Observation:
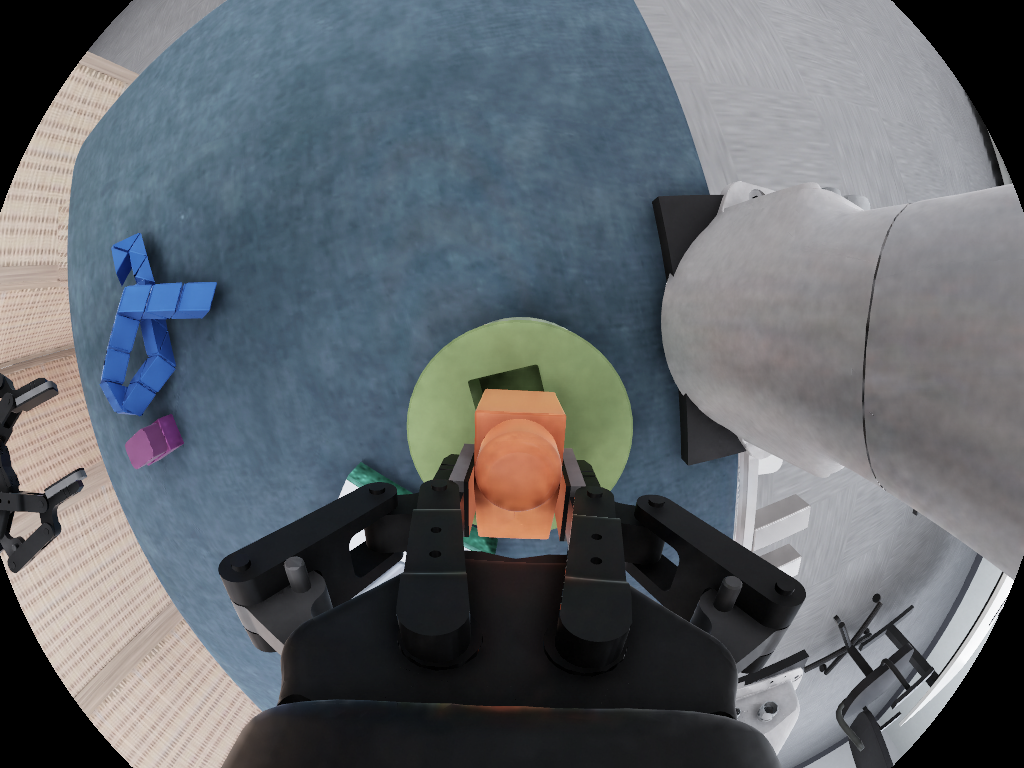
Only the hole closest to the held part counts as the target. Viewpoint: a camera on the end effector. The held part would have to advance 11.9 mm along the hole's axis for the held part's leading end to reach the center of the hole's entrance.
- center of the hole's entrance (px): (519, 438)
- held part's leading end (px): (517, 458)
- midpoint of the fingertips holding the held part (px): (516, 474)
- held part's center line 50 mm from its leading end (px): (514, 514)
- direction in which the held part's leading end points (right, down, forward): [0.03, -0.19, 0.98]
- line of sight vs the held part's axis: 22 degrees
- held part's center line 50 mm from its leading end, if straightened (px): (513, 516)
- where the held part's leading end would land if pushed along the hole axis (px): (518, 448)
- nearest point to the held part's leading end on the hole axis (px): (518, 447)
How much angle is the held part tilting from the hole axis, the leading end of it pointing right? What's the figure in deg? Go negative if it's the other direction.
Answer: 0
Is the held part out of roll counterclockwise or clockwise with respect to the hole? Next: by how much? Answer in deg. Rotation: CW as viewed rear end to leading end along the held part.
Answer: clockwise, 16 degrees
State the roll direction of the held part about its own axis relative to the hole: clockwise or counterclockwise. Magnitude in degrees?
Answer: clockwise, 16 degrees
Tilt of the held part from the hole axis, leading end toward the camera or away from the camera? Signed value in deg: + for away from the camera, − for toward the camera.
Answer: +1
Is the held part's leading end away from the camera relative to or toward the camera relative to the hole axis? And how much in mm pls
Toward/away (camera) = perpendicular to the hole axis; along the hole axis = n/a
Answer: away, 6 mm
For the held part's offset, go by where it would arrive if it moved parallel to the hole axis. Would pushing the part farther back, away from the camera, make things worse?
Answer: Yes
